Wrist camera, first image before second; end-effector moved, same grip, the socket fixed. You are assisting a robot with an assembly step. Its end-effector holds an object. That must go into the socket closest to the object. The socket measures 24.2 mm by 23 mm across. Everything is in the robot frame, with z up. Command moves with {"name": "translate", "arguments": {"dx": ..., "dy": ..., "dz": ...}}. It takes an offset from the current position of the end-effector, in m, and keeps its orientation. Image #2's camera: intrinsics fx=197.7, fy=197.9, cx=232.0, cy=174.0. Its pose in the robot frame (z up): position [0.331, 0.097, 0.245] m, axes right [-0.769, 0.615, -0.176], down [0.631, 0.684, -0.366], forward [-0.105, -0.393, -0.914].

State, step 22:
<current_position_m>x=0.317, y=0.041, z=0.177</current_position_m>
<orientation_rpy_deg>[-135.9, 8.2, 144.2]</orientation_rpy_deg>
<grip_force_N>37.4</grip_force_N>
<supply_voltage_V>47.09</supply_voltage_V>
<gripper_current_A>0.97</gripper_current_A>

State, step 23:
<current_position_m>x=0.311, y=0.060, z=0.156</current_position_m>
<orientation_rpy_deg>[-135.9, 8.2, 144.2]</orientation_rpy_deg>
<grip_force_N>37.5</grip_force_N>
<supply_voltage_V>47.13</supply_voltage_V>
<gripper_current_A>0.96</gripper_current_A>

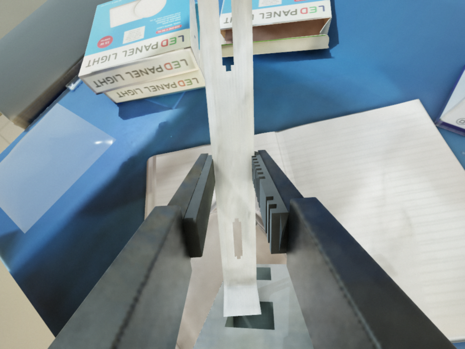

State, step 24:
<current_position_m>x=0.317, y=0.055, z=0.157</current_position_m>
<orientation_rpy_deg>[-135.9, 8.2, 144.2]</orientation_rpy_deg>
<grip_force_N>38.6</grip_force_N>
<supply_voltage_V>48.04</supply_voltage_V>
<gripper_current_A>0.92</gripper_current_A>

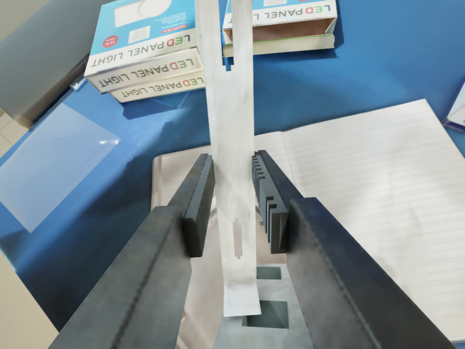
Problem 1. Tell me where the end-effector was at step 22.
x=0.317, y=0.041, z=0.177
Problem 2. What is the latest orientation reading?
[-135.9, 8.2, 144.2]
